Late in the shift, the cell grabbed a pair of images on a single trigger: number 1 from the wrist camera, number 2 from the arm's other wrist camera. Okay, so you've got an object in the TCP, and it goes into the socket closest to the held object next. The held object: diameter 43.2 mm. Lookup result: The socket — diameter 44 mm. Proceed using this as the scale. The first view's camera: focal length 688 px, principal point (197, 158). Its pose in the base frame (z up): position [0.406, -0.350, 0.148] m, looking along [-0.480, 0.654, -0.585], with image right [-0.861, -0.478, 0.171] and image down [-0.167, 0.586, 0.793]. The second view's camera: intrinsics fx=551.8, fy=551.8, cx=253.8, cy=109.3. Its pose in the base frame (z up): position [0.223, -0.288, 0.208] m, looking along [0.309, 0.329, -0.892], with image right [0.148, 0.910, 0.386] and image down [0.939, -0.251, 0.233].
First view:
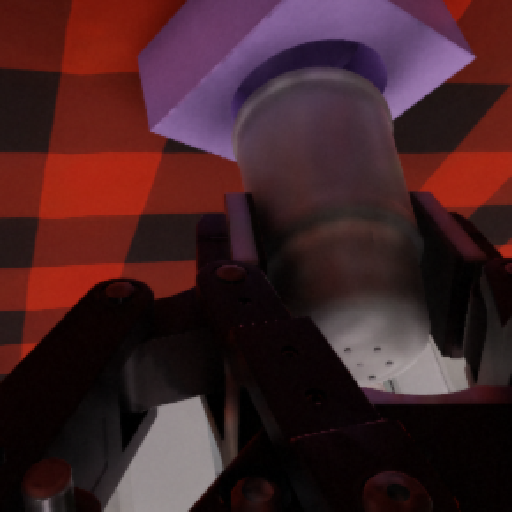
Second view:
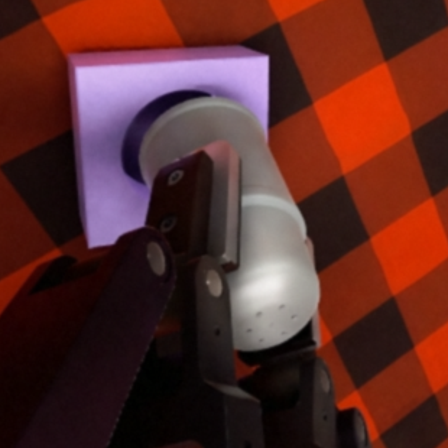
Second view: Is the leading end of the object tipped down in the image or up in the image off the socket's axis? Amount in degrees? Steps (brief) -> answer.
Leading end at (203, 151)
50 mm back along its center line: (244, 255)
If it were straight, that would be at (262, 209)
The difference has a component of 46.6 px down in the image
At about 3.49 px/mm, that's 46.6 / 3.49 = 13.4 mm
Its rear end leans asin(13.4 / 50) = 16° that way, so its leading end points up in the image
=> up, 16 degrees
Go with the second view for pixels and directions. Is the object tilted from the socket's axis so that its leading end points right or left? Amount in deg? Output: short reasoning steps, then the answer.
Leading end at (203, 151)
50 mm back along its center line: (244, 255)
If it were straight, that would be at (262, 209)
The difference has a component of 15.4 px left
At about 3.6 px/mm, that's 15.4 / 3.6 = 4.3 mm
Its rear end leans asin(4.3 / 50) = 5° that way, so its leading end points right
=> right, 5 degrees
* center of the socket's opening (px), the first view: (308, 98)
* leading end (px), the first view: (310, 131)
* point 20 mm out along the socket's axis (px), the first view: (329, 156)
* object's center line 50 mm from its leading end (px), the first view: (341, 273)
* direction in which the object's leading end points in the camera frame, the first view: [-0.01, -0.64, 0.76]
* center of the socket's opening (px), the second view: (184, 150)
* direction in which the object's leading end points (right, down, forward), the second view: [-0.29, -0.49, 0.82]
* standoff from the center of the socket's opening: 8.0 mm
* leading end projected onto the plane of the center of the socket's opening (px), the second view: (196, 144)
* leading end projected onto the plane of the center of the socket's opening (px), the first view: (302, 109)
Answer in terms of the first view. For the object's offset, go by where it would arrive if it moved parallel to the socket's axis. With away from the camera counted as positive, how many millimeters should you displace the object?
-3.8 mm
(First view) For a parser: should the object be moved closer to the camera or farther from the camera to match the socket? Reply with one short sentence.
It should be moved closer to the camera.
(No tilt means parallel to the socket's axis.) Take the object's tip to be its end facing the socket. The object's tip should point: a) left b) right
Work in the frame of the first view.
a
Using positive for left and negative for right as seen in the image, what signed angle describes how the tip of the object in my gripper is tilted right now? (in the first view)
-4°
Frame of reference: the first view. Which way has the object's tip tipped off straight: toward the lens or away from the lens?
Away from the lens, by 16°.
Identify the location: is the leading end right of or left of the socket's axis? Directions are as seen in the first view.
left
